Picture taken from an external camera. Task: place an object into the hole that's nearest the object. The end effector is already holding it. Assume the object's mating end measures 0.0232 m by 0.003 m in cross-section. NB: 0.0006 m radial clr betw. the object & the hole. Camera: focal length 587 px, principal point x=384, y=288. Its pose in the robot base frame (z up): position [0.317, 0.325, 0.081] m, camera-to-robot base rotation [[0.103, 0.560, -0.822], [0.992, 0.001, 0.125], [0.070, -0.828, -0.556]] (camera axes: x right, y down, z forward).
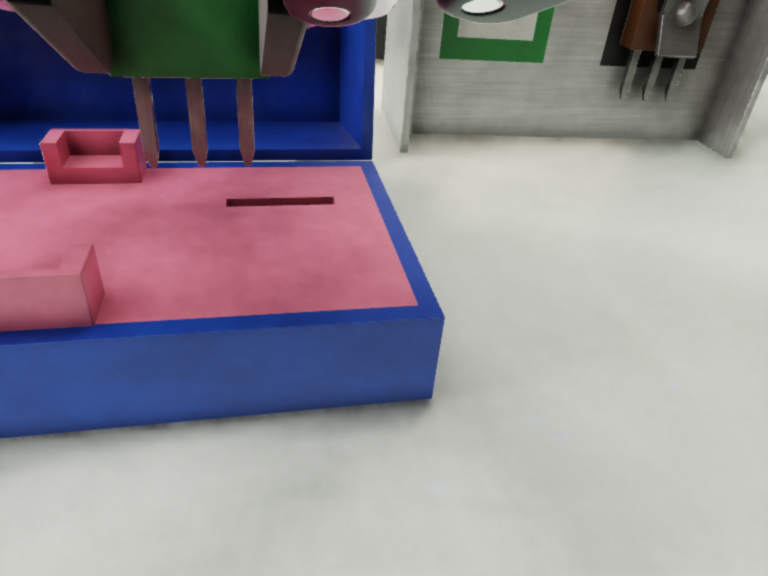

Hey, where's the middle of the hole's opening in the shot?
x=281, y=201
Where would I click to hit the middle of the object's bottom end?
x=201, y=166
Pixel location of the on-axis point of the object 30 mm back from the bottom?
x=187, y=19
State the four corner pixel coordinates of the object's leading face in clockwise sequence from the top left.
x=150, y=165, x=251, y=163, x=252, y=166, x=149, y=168
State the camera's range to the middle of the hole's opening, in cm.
14.0 cm
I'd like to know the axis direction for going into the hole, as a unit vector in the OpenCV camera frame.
[-0.07, 0.83, 0.56]
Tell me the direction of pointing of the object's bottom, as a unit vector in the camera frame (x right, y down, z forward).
[-0.08, 0.83, 0.55]
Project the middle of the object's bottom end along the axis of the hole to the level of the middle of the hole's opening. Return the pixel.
x=205, y=199
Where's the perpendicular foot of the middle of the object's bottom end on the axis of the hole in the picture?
x=280, y=169
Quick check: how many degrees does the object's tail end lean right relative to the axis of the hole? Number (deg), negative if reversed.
0
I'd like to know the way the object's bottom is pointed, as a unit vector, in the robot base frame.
[0.01, -0.01, -1.00]
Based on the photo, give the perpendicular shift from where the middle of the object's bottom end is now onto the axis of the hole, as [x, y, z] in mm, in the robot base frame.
[0.6, 17.3, 0.0]
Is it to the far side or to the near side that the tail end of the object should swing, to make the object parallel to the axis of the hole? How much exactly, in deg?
near side, 1 degree
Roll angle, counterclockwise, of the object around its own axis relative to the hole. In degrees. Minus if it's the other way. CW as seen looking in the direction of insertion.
3
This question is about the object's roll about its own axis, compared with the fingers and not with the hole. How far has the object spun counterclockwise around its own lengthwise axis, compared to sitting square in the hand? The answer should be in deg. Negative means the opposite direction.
2
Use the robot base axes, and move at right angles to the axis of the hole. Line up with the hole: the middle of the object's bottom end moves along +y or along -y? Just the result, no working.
+y
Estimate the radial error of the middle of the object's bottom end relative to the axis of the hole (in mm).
17.3 mm
